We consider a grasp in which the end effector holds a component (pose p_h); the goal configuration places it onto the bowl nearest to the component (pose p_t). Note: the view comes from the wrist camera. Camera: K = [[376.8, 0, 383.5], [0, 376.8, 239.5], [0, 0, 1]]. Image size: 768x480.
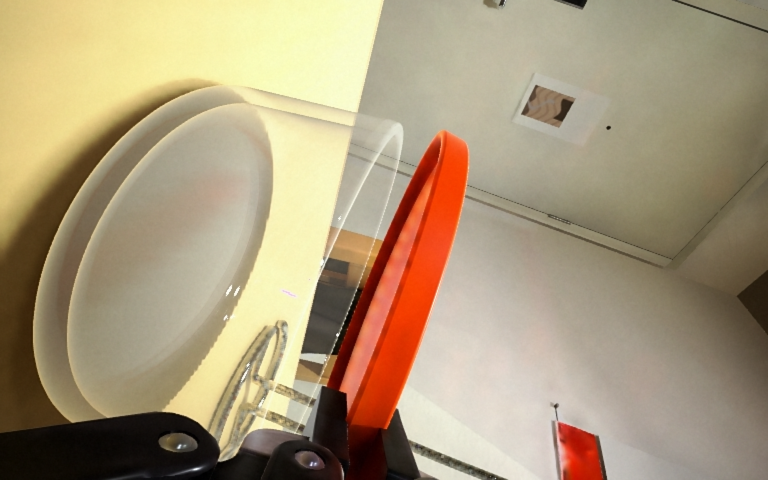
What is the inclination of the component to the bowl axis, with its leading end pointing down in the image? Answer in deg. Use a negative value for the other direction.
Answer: 0
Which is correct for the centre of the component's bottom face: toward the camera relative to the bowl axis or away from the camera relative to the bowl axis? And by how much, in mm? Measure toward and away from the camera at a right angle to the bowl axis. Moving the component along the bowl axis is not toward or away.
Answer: Unclear from this view: somewhere between 2.0 mm toward and 17.0 mm away. A closer look or another angle would help.
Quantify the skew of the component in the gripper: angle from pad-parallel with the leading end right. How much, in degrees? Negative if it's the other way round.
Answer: -88
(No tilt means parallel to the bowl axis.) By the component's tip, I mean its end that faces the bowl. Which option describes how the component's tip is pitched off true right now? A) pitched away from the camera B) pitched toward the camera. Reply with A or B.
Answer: B
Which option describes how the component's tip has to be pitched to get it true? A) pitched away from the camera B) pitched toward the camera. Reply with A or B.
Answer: A
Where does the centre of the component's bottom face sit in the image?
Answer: x=364, y=308
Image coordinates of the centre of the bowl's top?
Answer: x=339, y=305
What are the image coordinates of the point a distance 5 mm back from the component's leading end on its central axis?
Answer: x=375, y=312
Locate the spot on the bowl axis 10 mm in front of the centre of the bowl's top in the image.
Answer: x=361, y=314
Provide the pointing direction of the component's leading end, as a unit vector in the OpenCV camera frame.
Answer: [-0.93, -0.38, -0.05]
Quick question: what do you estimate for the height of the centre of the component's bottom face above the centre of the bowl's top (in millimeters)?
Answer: 10.1
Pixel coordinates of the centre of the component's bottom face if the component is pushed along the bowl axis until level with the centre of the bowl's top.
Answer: x=342, y=299
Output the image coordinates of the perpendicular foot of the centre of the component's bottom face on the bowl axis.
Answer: x=362, y=314
